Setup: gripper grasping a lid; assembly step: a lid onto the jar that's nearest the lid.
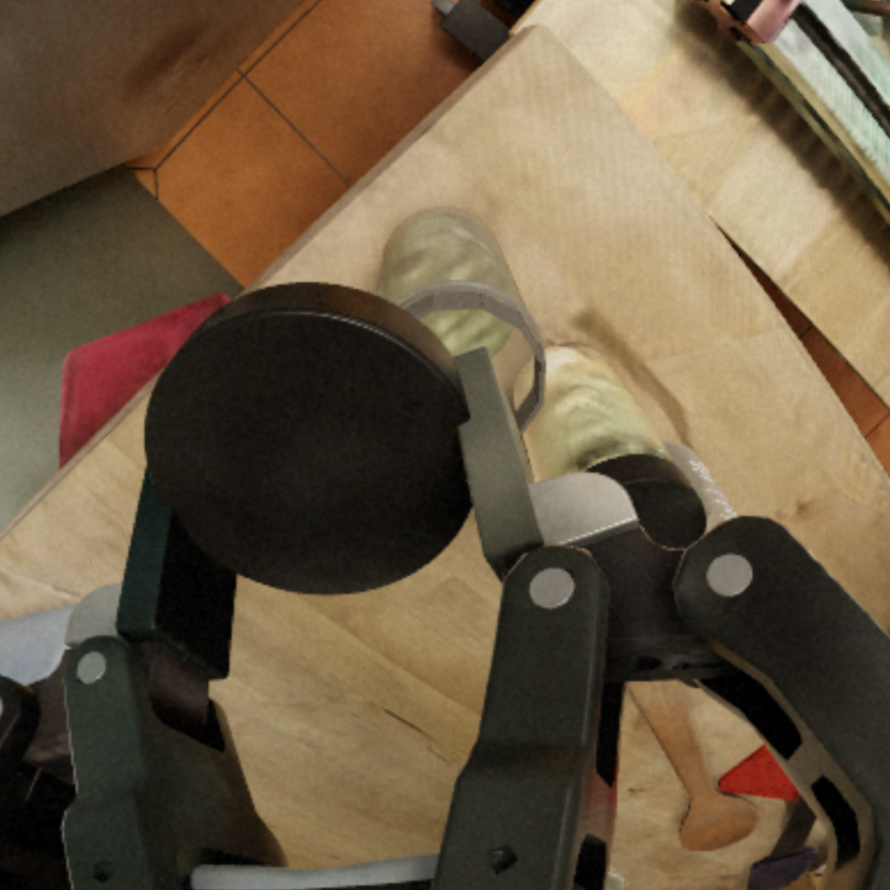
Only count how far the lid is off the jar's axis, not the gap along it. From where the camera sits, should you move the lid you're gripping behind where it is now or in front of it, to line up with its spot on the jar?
Behind

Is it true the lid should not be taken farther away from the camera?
No

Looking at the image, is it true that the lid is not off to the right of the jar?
Yes

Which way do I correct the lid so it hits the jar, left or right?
right
